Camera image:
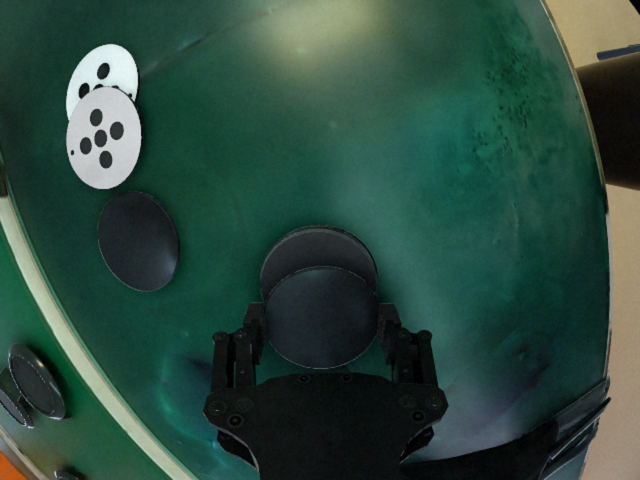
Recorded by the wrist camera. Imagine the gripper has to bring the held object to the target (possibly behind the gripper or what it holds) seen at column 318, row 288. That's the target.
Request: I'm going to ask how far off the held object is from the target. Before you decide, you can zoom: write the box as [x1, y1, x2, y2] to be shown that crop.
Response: [180, 130, 460, 410]
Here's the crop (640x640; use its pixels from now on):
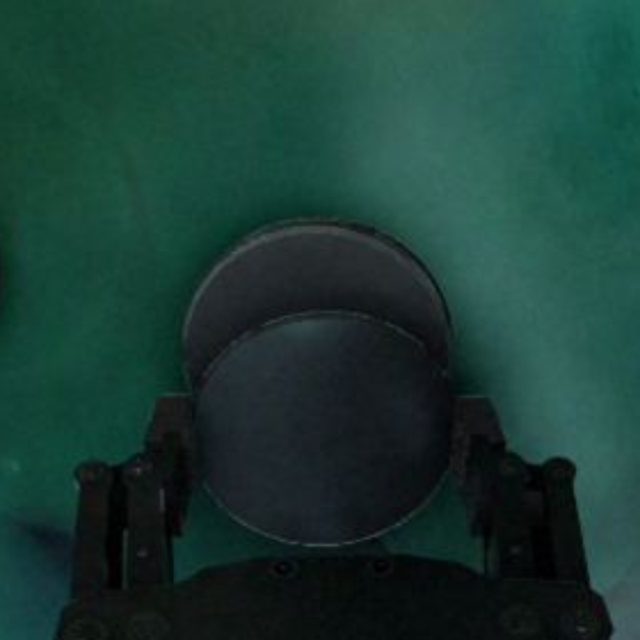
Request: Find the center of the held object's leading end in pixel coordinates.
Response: [324, 435]
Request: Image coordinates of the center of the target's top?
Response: [316, 362]
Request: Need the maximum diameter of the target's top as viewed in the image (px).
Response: 271 px
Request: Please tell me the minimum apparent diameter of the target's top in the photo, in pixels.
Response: 246 px
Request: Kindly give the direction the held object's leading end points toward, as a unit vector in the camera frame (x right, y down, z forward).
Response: [-0.04, -0.29, 0.96]
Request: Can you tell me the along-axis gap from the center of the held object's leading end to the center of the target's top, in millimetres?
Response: 4.5 mm
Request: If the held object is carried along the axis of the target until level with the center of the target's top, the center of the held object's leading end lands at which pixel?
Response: [325, 425]
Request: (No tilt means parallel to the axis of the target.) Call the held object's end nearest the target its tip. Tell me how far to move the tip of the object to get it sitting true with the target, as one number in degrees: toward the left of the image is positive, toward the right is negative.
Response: -5.1°
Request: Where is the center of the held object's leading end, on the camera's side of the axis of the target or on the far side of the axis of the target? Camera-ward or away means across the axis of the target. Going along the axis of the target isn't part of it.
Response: Far side
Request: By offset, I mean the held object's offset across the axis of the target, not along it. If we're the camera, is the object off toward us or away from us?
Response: away from us
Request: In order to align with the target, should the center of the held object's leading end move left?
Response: Yes
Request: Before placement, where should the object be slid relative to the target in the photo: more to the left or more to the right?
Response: It should be slid more to the left.
